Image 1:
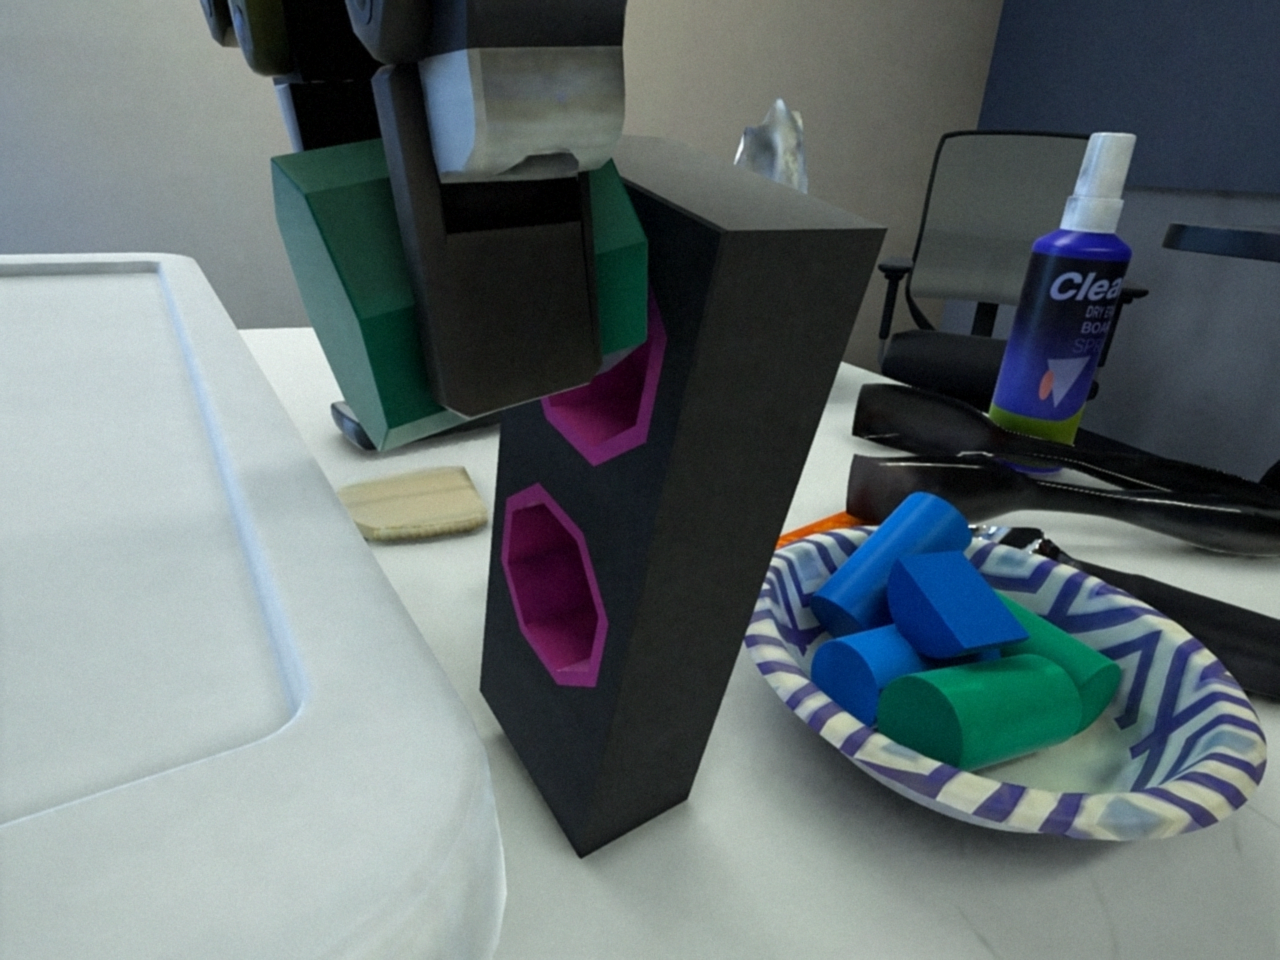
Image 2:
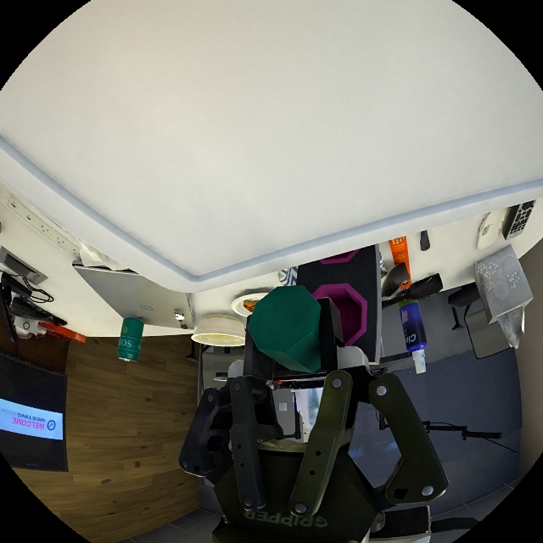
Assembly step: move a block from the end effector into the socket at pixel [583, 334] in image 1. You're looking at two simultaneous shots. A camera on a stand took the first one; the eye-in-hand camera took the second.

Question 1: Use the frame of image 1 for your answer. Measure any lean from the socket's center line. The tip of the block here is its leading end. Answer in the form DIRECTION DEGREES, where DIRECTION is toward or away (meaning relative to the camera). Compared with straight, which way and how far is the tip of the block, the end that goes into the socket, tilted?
toward 5

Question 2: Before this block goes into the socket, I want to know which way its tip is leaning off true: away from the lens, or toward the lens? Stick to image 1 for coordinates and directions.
Toward the lens

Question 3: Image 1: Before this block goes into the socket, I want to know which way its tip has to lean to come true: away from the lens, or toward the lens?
Away from the lens

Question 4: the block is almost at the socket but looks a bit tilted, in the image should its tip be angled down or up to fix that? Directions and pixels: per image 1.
its tip should be angled down.

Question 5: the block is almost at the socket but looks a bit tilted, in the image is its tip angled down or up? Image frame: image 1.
its tip is angled up.

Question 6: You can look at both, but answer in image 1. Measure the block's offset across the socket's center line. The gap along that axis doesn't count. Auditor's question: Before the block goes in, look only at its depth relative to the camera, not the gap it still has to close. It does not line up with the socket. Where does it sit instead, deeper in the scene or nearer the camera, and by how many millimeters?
Nearer the camera, 18.5 mm

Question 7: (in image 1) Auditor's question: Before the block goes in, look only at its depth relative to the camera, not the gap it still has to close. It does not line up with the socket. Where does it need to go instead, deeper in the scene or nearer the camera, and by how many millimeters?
Deeper in the scene, 18.5 mm

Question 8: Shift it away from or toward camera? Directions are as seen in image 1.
Away

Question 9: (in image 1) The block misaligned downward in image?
No

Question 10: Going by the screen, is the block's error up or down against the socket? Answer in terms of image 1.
The error is up on the screen.

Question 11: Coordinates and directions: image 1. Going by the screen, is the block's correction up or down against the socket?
The correction is down on the screen.
